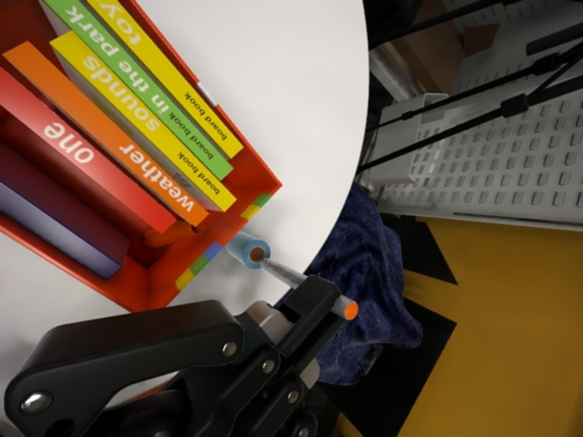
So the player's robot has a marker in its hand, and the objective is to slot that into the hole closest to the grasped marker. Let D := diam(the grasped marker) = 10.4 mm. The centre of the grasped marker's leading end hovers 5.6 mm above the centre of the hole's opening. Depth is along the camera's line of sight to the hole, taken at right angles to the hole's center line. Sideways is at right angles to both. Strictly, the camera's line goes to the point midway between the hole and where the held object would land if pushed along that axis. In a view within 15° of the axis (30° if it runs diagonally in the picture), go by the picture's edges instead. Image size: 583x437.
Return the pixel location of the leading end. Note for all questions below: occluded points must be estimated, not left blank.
(260, 260)
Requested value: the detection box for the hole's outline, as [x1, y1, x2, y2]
[250, 247, 264, 262]
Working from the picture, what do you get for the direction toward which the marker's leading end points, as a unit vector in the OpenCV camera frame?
[-0.51, -0.08, 0.86]
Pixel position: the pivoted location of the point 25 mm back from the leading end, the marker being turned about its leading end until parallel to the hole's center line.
(274, 269)
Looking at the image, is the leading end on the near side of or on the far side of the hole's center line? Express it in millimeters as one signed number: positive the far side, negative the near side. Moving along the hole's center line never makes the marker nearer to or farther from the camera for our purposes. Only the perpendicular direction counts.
+2.5
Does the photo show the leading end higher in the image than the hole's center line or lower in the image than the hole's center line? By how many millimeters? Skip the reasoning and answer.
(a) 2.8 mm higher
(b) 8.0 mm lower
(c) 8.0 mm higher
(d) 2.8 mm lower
d
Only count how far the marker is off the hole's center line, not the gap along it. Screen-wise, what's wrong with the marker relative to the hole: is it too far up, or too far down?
It's too far down on the screen.
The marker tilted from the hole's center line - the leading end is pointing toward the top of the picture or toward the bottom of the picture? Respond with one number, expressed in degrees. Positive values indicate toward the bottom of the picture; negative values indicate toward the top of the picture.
+1
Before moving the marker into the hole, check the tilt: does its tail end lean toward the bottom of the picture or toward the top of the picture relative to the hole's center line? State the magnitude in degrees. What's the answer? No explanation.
1° up
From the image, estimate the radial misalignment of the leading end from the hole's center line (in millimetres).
3.7
